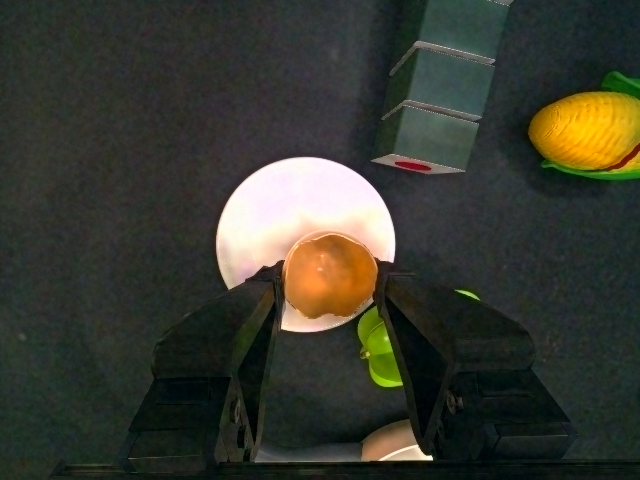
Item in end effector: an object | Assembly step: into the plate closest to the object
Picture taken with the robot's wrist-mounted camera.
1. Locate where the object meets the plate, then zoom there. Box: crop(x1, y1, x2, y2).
crop(150, 130, 450, 430)
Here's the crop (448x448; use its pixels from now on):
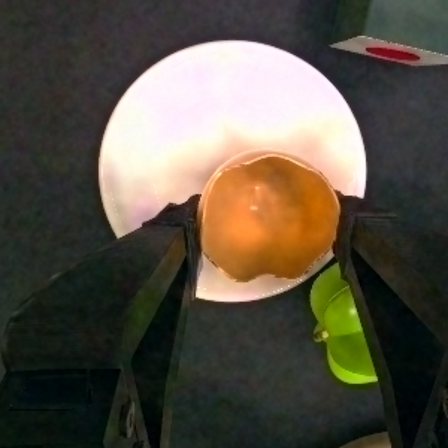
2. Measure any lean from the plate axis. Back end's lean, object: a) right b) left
a
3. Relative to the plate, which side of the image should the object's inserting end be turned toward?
Right
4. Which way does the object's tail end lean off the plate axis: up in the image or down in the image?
down
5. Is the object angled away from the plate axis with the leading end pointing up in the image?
yes
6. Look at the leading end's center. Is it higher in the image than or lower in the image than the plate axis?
lower
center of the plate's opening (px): (234, 178)
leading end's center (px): (254, 184)
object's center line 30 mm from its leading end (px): (270, 226)
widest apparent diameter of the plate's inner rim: 239 px
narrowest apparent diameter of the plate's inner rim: 233 px
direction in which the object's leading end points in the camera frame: [-0.16, -0.37, 0.92]
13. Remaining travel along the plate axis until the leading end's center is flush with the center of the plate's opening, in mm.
Can't tell exactly from nearly end-on: about 0 to 13 mm. A side view would help.
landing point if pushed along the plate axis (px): (253, 180)
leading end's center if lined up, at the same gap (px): (234, 182)
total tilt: 11.7 degrees
